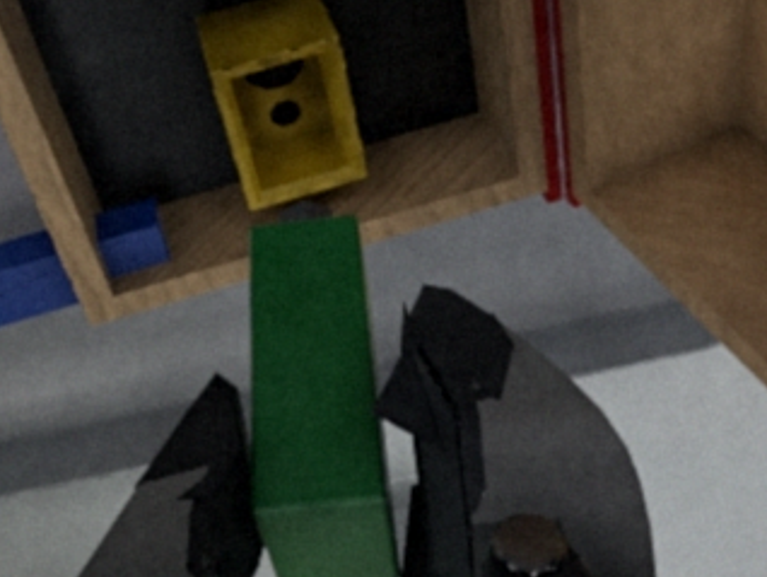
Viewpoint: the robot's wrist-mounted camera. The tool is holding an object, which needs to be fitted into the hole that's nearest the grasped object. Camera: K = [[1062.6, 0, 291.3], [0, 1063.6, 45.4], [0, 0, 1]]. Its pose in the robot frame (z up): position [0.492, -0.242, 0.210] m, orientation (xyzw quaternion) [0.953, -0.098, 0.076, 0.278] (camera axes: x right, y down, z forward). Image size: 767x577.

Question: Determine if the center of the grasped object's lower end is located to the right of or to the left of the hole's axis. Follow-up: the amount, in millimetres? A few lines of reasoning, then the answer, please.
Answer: Leading end at (310, 236), hole at (292, 128)
Gap along the axis ≈ 34.4 mm
Pushed straight in, it lands at (275, 127)
Its miss has a component of 16.5 px left
Scale that way ≈ 4.74 px/mm
Offset = 16.5 / 4.74 = 3.5 mm
Final answer: 3.5 mm left

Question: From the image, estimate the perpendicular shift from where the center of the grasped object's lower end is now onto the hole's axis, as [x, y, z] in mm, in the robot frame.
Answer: [3.6, -1.2, 0.0]

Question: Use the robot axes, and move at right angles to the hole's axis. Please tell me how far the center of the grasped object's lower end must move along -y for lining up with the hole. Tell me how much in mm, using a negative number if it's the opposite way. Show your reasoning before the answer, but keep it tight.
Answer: Move right ≈ 3.5 mm, along [0.99, 0.11, 0.00]
Move to the far side ≈ 1.6 mm, along [0.11, -0.99, 0.00]
y: 3.5 × 0.11 + 1.6 × -0.99 = -1.2 mm
Final answer: 1.2

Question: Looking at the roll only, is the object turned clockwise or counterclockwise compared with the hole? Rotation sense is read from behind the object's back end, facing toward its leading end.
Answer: Clockwise

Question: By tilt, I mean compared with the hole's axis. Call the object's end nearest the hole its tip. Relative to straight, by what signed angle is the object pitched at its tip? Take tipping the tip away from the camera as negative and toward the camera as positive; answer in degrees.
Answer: +8°

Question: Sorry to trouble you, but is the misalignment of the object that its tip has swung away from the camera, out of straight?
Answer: No

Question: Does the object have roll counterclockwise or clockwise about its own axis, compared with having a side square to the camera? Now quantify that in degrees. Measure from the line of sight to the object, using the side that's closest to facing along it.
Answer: 5° counterclockwise

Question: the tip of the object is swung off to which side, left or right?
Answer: right

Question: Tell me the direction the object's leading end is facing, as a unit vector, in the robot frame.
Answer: [0.18, 0.16, -0.97]

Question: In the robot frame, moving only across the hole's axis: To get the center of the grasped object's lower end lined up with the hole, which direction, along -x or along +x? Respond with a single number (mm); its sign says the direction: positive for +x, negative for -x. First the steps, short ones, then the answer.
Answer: Move right ≈ 3.5 mm, along [0.99, 0.11, 0.00]
Move to the far side ≈ 1.6 mm, along [0.11, -0.99, 0.00]
x: 3.5 × 0.99 + 1.6 × 0.11 = 3.6 mm
Final answer: 3.6

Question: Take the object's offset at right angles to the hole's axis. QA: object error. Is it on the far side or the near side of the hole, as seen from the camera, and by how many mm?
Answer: Near side, 1.6 mm
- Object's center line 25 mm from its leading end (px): (317, 357)
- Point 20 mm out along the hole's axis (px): (313, 187)
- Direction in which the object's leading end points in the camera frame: [-0.04, -0.67, 0.74]
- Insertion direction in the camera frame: [-0.20, -0.51, 0.83]
